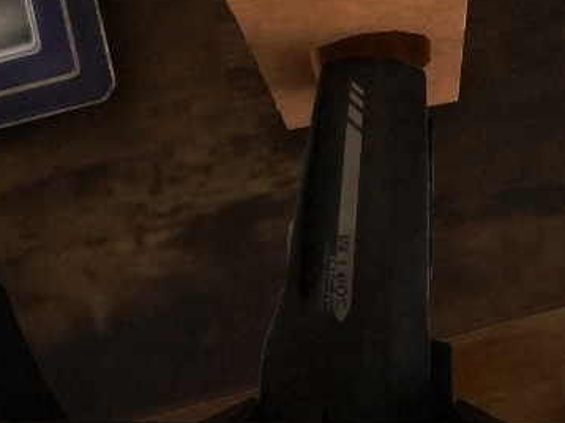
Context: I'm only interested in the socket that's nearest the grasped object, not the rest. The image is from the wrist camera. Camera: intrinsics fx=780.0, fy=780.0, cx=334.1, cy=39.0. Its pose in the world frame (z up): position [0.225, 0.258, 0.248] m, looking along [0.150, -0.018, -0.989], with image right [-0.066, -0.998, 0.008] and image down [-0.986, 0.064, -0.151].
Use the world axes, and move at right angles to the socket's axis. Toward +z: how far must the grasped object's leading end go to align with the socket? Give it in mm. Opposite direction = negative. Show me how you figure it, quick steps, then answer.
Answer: Move to the right ≈ -0.5 mm, along [0.10, -0.99, 0.07]
Move away from the viewer ≈ 0.8 mm, along [-0.31, -0.10, -0.95]
z: -0.5 × 0.07 + 0.8 × -0.95 = -0.8 mm
Answer: -0.8

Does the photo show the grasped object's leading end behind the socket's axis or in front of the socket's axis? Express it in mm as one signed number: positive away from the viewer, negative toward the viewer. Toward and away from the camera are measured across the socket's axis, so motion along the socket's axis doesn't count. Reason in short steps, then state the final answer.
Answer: Leading end at (372, 77), socket at (368, 61)
Gap along the axis ≈ 4.8 mm
Pushed straight in, it lands at (369, 59)
Its miss has a component of 1.4 px toward the viewer
Scale that way ≈ 1.71 px/mm
Offset = 1.4 / 1.71 = 0.8 mm
Answer: -0.8

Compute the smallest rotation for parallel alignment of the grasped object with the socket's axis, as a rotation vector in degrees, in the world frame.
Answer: [4, -2, 12]

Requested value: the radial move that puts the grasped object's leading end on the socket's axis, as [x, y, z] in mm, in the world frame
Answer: [-0.3, 0.4, -0.8]

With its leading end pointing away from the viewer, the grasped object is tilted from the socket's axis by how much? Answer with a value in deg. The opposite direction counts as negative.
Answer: +4

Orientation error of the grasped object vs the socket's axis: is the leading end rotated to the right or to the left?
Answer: Right

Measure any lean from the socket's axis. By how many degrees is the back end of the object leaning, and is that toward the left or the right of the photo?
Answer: 12°, toward the left.

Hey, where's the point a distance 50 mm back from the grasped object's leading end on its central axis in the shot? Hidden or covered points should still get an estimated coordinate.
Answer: (360, 289)

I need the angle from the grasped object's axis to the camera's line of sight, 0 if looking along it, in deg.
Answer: 64°

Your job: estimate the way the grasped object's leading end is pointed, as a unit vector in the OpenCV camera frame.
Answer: [0.08, -0.87, 0.49]
